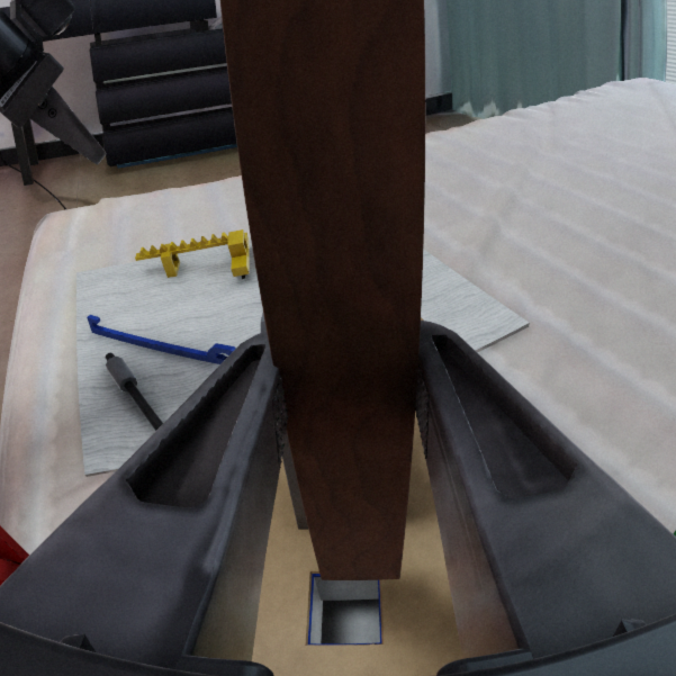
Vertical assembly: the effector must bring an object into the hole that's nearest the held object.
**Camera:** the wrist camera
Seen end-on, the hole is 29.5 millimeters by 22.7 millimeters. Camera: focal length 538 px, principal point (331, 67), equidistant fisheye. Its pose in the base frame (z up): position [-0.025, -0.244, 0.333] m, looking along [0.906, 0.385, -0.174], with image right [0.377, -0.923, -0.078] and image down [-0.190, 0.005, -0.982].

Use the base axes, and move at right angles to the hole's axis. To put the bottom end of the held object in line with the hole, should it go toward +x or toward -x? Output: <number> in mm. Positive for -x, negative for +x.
7
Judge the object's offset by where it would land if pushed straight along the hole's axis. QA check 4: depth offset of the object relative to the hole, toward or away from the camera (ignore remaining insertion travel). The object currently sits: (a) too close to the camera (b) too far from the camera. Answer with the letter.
b
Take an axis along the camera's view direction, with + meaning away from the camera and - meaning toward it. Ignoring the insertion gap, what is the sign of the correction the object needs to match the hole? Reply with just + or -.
-
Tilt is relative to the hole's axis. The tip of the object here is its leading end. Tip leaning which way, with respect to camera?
Away from the camera.
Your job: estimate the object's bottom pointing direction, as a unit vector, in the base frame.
[0.10, 0.06, -0.99]
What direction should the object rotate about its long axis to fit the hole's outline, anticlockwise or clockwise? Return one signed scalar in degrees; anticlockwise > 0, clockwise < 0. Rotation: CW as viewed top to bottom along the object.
1
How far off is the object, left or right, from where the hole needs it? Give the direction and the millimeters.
8 mm right
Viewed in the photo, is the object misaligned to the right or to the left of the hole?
Right
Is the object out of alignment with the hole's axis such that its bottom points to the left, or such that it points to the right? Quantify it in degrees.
1° left
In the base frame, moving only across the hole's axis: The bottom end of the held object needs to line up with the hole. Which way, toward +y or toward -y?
+y
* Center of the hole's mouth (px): (344, 607)
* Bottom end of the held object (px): (361, 550)
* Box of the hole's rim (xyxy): [306, 570, 383, 644]
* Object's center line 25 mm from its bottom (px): (359, 519)
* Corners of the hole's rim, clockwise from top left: (310, 571), (380, 570), (383, 643), (306, 644)
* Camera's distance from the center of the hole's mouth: 21.3 cm
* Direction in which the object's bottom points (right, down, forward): [0.06, 0.96, 0.29]
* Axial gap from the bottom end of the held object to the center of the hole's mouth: 37 mm
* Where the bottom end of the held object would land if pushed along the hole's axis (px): (365, 595)
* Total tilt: 7°
